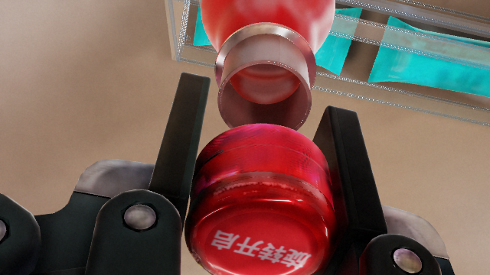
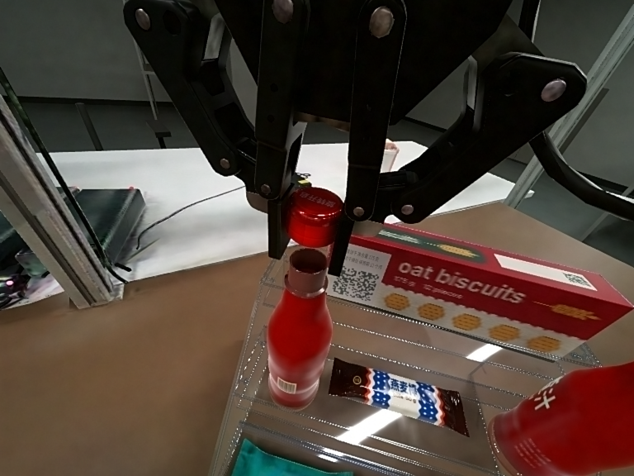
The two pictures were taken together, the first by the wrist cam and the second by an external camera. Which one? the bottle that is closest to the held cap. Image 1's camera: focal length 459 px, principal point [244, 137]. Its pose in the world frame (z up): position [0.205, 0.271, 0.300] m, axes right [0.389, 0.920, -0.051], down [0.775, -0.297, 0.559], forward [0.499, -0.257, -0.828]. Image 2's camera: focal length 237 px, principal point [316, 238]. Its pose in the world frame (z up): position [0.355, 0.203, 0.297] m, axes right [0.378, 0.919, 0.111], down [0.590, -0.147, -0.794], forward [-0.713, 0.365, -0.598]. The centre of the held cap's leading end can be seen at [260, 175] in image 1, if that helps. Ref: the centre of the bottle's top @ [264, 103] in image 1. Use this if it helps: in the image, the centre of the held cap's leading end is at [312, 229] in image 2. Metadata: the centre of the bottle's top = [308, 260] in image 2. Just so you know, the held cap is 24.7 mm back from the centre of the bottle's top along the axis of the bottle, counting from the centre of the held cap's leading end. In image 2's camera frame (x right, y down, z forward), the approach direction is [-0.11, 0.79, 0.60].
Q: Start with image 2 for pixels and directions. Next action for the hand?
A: Tilt the held cap's back end 5.0 degrees farther from the camera, pivoting on its leading end. Shift the held cap 3.2 mm farther from the camera. Then push it straight on.

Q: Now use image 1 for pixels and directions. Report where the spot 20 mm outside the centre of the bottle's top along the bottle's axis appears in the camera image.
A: [262, 149]

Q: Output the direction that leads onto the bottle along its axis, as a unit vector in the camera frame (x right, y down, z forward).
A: [0.05, -0.56, 0.83]

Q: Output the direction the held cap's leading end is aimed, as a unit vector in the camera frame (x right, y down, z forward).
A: [0.03, -0.63, 0.78]

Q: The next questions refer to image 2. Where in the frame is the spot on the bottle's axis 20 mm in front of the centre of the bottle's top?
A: [312, 233]

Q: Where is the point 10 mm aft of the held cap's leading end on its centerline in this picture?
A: [314, 214]

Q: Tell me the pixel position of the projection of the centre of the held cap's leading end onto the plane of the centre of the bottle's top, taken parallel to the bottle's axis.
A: [308, 263]

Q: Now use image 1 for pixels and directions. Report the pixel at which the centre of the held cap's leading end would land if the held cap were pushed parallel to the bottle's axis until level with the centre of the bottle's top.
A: [263, 114]
